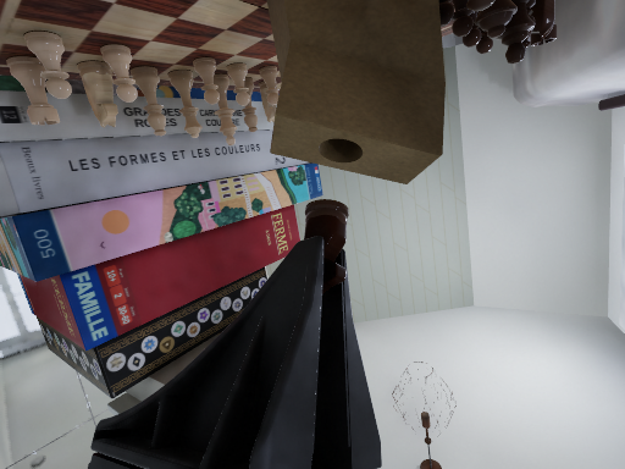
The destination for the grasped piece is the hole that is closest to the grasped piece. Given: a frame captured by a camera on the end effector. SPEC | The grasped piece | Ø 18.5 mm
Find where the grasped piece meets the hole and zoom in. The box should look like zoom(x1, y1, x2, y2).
zoom(260, 100, 470, 310)
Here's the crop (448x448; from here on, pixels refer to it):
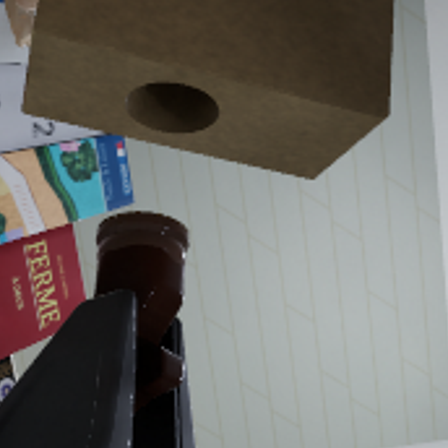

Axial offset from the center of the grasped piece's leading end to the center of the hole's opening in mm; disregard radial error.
28.4 mm

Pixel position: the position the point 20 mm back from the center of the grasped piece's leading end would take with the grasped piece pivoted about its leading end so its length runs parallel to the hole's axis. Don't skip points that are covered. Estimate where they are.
(128, 331)

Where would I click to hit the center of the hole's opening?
(171, 109)

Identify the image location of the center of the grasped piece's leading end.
(143, 234)

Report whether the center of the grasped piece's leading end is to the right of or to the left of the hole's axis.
Left

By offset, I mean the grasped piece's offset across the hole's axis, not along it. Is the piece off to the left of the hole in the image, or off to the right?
It's off to the left.

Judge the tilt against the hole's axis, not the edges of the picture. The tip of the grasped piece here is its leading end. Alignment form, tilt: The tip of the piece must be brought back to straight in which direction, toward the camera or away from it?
The tip must be brought back 7° toward the camera.

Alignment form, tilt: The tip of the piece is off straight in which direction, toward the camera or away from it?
The tip is off straight by 7° away from the camera.

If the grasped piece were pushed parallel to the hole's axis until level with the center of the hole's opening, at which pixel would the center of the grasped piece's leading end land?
(161, 108)

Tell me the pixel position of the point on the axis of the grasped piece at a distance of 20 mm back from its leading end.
(137, 328)
